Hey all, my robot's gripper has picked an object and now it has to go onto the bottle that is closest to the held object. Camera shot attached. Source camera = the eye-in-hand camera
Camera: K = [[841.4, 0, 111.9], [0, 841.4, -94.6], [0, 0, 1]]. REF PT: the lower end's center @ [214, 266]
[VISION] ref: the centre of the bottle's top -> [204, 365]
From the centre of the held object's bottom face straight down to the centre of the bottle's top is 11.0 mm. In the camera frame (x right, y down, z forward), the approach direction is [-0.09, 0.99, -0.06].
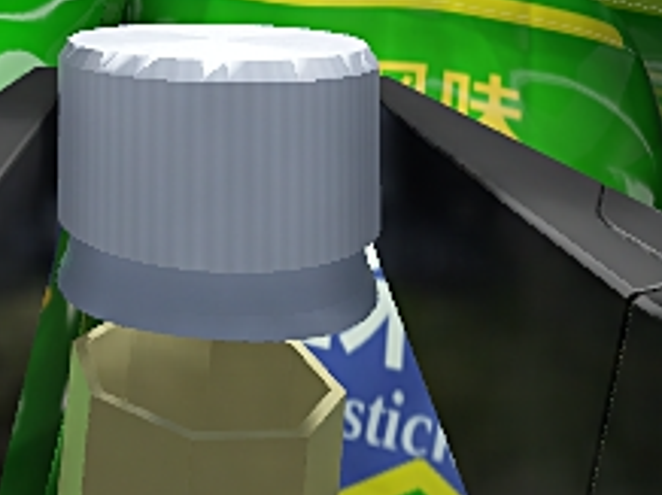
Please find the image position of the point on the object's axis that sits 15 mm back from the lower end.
[215, 136]
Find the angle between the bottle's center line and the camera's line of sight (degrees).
65.6
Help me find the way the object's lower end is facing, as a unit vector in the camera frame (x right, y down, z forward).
[-0.01, 1.00, -0.04]
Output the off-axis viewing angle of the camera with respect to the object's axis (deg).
69.2
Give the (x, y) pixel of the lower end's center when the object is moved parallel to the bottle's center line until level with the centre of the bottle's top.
[206, 364]
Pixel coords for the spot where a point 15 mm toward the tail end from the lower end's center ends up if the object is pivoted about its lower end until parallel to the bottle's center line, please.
[225, 136]
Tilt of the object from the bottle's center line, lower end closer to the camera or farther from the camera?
Farther
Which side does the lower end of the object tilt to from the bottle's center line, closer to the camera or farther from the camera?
Farther
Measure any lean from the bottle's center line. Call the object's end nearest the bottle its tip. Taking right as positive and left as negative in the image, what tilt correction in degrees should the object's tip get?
-4.8°
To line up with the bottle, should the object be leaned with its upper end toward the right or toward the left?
Its upper end should be leaned toward the right.
